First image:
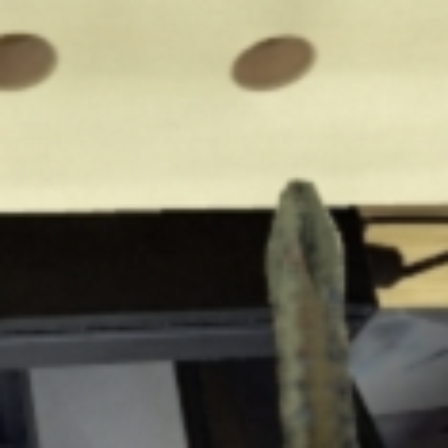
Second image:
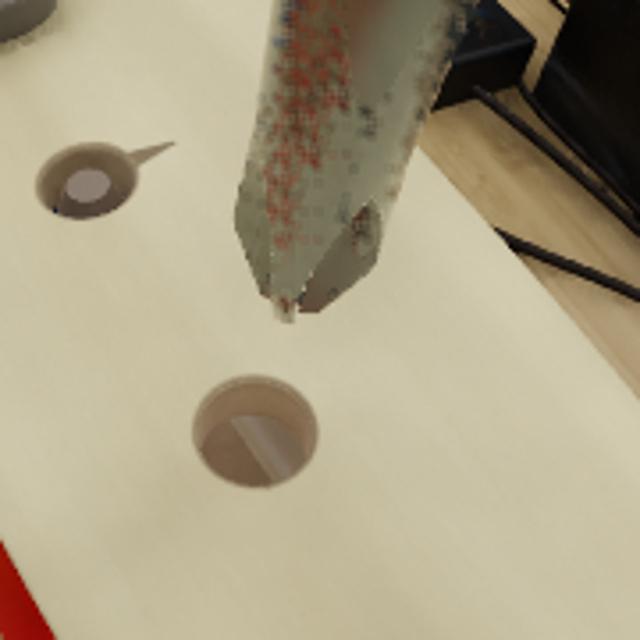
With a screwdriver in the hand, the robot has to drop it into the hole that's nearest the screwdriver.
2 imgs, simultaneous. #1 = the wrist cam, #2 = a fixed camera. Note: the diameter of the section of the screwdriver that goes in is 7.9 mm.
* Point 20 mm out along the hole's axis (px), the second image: [267, 322]
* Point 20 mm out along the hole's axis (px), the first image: [297, 179]
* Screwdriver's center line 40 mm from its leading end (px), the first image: [318, 420]
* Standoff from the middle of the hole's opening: 19.1 mm
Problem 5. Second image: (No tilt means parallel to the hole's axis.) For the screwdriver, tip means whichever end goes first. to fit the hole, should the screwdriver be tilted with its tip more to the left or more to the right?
right
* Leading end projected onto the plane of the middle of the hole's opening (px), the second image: [275, 404]
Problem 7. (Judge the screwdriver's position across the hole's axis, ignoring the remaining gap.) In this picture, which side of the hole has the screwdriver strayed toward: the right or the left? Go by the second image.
It has strayed toward the right.
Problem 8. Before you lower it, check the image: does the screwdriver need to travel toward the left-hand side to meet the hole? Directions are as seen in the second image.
Yes
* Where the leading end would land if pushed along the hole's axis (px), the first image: [275, 79]
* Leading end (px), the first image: [297, 186]
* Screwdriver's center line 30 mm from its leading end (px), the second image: [349, 76]
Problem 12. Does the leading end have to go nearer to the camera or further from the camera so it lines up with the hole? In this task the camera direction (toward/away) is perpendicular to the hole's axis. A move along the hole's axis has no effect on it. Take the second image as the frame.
Nearer
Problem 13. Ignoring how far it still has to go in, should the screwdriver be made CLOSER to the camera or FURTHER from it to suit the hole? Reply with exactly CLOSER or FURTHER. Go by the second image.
CLOSER
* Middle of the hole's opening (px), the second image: [255, 429]
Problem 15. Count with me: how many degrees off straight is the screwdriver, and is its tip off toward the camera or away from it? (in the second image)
9 degrees, away from the camera.
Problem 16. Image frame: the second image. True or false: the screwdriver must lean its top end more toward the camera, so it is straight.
False
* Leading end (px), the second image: [291, 300]
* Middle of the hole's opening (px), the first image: [273, 64]
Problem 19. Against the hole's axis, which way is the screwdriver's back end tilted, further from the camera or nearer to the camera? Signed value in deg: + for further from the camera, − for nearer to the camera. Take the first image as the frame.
-8
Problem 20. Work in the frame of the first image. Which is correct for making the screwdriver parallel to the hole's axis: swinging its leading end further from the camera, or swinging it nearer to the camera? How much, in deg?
Nearer, 8°
